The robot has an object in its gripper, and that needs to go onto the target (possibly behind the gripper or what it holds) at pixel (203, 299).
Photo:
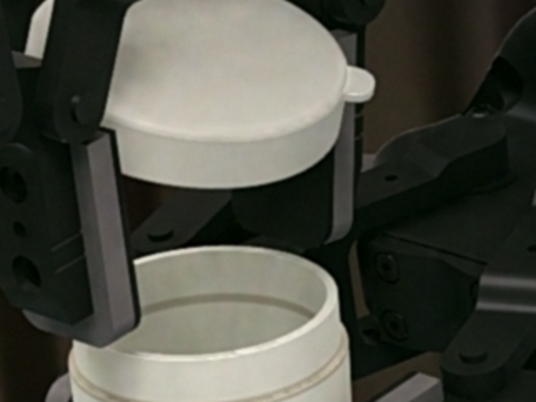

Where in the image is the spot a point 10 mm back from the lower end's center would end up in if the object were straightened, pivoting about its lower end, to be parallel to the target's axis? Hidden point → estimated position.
[174, 45]
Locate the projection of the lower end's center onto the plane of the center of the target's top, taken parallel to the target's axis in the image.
[200, 299]
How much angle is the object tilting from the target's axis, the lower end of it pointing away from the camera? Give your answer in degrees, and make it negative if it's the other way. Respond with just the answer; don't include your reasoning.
10
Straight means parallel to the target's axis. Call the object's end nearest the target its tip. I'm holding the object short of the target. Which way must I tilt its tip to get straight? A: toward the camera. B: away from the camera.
A
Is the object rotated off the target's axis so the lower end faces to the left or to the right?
Left
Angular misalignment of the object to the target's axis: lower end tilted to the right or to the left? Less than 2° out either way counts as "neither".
Left
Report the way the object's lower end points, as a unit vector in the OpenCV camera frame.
[-0.14, 0.82, 0.55]
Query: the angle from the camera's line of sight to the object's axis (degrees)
59°
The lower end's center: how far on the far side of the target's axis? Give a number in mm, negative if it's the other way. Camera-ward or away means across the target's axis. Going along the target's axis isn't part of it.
0.2
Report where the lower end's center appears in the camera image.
[180, 102]
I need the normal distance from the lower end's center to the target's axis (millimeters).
0.6 mm
